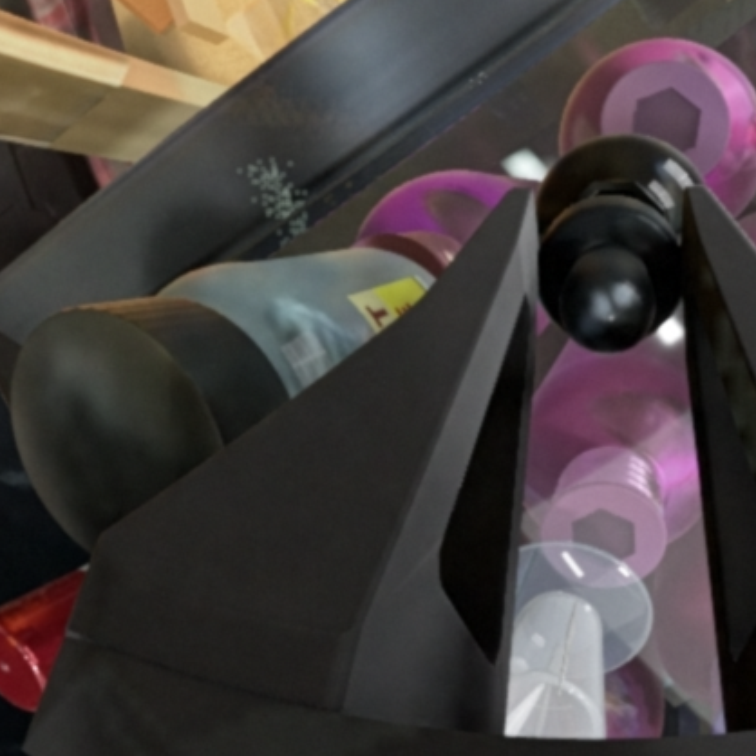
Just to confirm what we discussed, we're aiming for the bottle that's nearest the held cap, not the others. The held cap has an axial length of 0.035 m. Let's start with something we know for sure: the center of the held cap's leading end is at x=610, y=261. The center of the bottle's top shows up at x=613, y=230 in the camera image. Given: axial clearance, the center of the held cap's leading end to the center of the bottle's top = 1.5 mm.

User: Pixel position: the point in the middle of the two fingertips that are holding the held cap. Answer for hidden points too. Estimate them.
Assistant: x=608, y=219
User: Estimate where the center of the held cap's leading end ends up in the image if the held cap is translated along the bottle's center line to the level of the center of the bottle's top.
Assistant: x=611, y=260
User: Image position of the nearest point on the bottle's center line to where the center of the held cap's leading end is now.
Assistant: x=612, y=231
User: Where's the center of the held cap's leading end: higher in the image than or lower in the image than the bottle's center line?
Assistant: Lower
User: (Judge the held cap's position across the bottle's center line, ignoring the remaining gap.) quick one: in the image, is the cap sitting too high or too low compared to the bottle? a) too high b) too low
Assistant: b
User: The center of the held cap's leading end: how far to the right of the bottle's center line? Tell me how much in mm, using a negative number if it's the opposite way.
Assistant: -0.4
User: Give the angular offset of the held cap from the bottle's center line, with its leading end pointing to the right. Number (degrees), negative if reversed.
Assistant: -3
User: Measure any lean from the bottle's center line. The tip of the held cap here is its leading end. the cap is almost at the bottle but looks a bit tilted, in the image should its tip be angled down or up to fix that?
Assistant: its tip should be angled down.
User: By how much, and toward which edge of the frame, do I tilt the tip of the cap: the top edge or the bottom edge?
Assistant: 6° toward the bottom edge
